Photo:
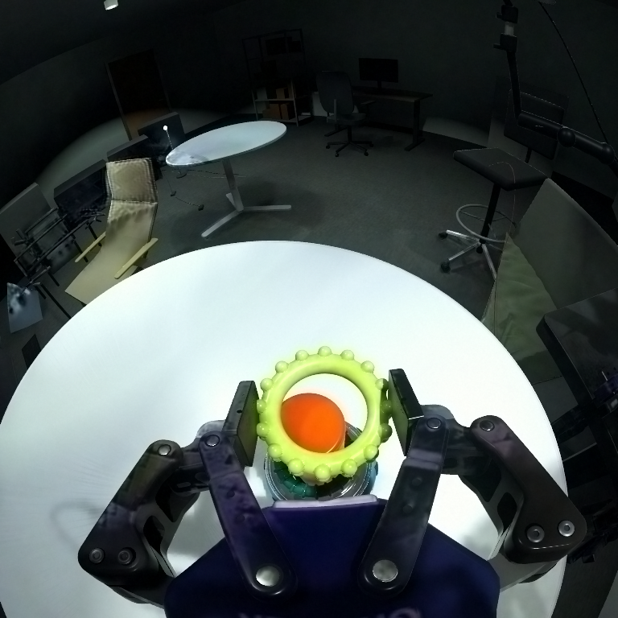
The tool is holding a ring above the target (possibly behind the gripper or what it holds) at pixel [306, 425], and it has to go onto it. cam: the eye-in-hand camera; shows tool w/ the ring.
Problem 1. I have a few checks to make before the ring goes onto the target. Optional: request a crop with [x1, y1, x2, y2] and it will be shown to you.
[220, 310, 450, 540]
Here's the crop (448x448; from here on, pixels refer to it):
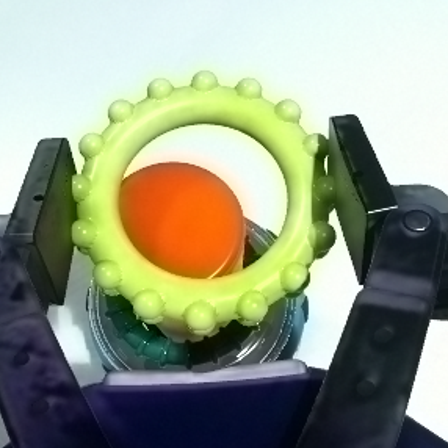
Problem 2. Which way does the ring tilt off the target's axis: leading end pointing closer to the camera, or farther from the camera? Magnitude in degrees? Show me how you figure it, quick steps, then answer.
Leading end at (203, 206)
10 mm back along its center line: (202, 194)
If it were straight, that would be at (201, 192)
The difference has a component of 2.3 px closer to the camera
At about 3.77 px/mm, that's 2.3 / 3.77 = 0.6 mm
Its rear end leans asin(0.6 / 10) = 3° that way, so its leading end points farther from the camera
=> 3 deg farther
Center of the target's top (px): (168, 225)
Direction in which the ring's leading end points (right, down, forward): [0.08, 0.60, 0.80]
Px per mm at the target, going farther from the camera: 3.5
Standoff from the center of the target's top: 5.6 mm
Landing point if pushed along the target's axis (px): (204, 214)
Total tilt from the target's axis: 4 deg
